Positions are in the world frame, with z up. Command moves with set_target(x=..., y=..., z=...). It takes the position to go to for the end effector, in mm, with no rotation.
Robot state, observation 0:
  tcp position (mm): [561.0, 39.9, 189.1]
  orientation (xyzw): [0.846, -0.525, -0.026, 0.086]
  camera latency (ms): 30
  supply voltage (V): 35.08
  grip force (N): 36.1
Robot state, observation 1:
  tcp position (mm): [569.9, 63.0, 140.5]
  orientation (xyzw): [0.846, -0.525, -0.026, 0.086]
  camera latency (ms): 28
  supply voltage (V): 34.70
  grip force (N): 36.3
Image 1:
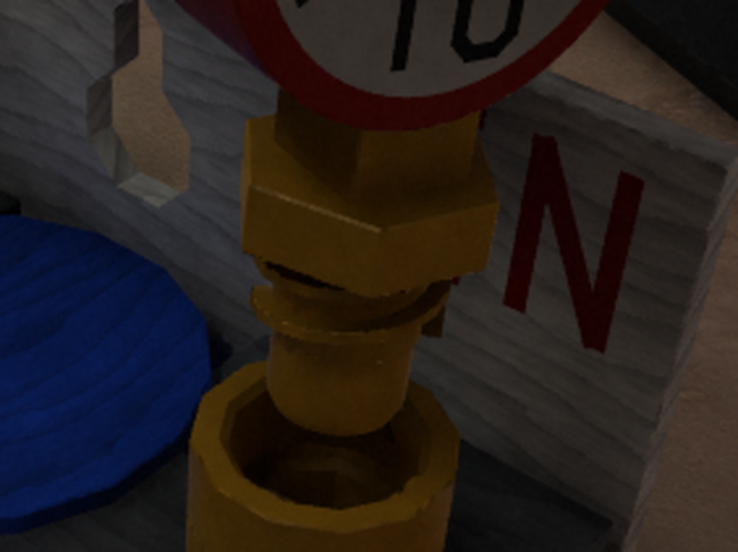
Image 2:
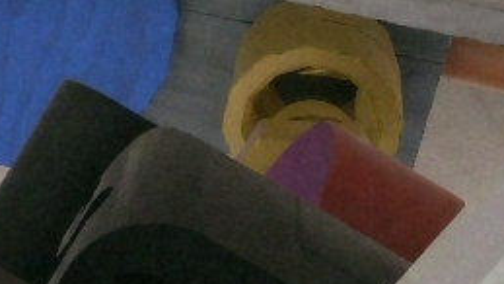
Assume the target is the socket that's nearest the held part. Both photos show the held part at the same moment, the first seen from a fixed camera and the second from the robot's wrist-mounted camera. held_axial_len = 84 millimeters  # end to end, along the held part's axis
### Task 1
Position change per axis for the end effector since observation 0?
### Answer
[8.9, 23.1, -48.6]
